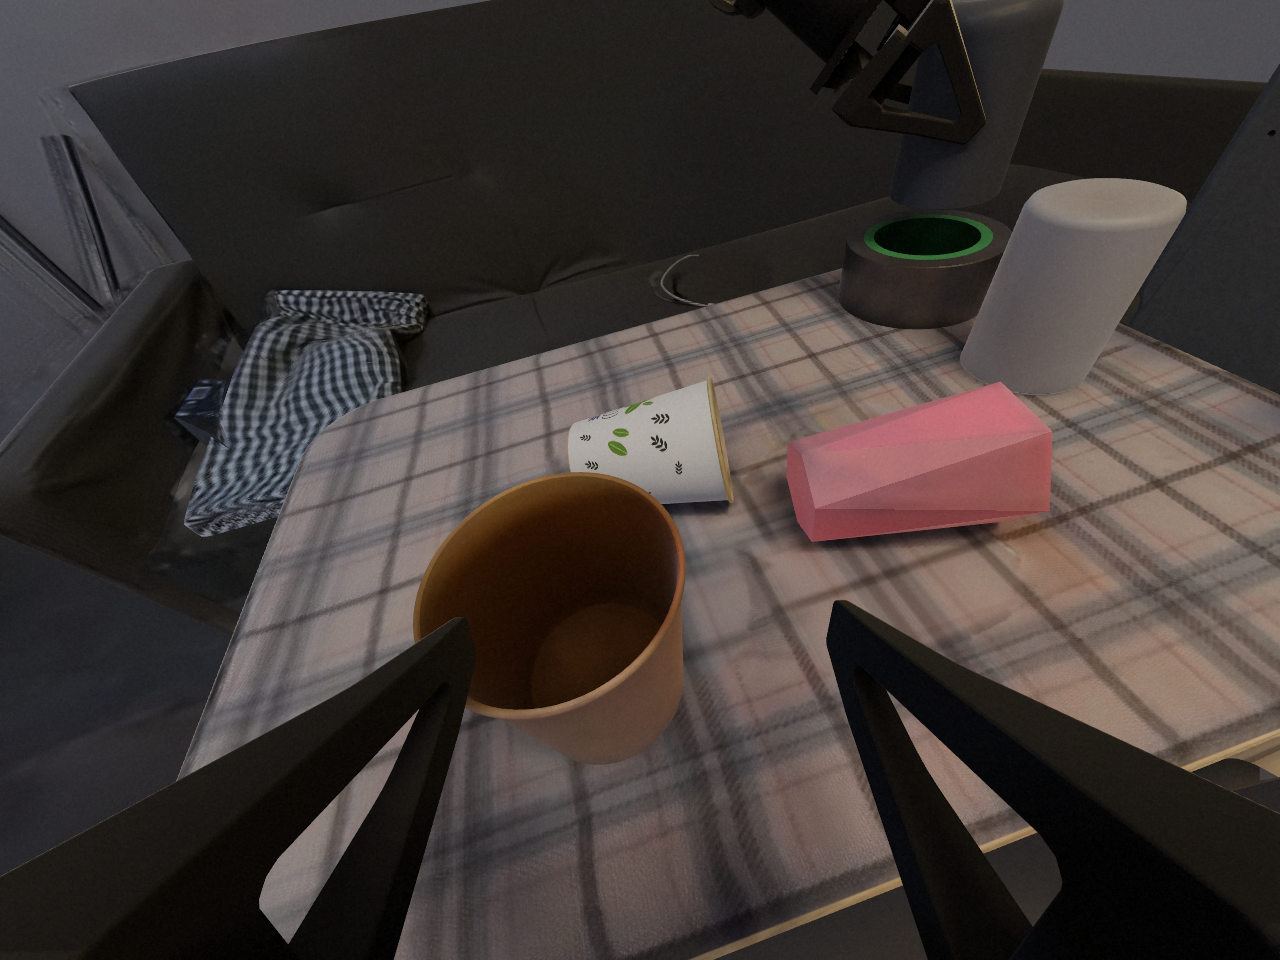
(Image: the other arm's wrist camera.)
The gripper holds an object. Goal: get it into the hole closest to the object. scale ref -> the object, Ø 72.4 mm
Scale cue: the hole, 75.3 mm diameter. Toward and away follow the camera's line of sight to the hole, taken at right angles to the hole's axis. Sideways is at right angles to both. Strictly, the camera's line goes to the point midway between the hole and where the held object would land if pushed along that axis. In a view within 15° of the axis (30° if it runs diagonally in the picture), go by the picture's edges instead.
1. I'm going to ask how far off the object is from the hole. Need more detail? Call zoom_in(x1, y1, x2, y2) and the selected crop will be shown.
zoom_in(750, 0, 1100, 350)
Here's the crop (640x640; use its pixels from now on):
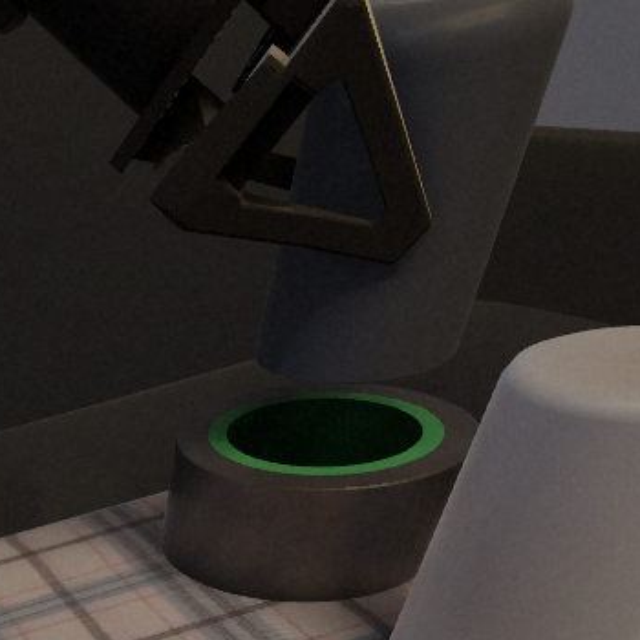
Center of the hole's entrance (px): x=321, y=430
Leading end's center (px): x=351, y=350
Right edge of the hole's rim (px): x=422, y=432
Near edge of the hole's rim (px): x=310, y=467
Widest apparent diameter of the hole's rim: 196 px
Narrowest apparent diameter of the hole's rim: 69 px
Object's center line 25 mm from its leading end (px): x=371, y=278
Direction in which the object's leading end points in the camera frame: [0.16, 0.67, 0.73]
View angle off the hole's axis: 69°
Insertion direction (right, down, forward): [0.15, 0.68, 0.72]
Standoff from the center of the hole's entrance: 30.8 mm
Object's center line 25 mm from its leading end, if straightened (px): x=371, y=277
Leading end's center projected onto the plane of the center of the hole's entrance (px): x=329, y=429
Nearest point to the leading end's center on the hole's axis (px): x=342, y=351
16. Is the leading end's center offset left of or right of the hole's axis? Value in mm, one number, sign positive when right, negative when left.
3.1
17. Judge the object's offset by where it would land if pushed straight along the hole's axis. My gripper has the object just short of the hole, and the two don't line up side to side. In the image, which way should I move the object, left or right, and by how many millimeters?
Left, 3.1 mm
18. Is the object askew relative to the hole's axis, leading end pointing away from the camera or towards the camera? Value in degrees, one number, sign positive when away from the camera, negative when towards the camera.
1
